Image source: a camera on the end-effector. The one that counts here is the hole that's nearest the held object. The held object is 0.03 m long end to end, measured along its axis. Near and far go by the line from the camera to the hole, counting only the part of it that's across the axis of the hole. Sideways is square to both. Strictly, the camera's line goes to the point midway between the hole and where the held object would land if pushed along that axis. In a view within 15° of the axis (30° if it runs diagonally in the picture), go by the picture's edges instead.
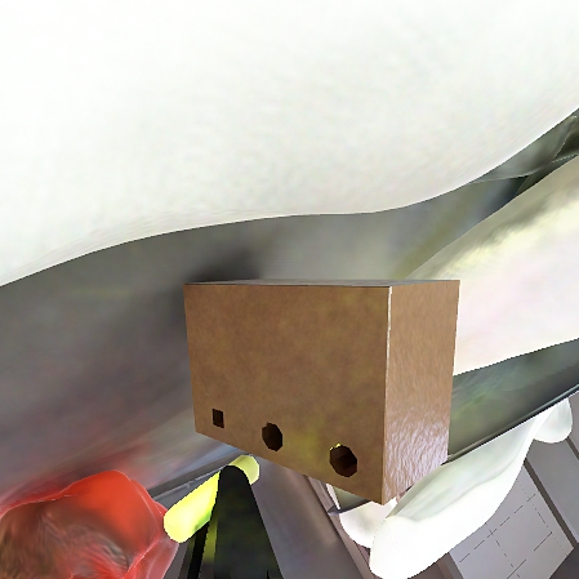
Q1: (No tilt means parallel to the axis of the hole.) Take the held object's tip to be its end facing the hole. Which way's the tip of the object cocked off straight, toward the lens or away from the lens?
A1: Away

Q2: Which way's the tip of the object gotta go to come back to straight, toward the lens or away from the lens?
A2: Toward

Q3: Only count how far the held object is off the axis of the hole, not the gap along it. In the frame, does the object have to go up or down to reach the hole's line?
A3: It has to go up in the frame.

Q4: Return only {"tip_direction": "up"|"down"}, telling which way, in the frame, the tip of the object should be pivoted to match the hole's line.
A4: {"tip_direction": "down"}

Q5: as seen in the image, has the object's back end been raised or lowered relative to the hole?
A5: it's been lowered.

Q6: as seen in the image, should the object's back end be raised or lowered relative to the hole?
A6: it should be raised.
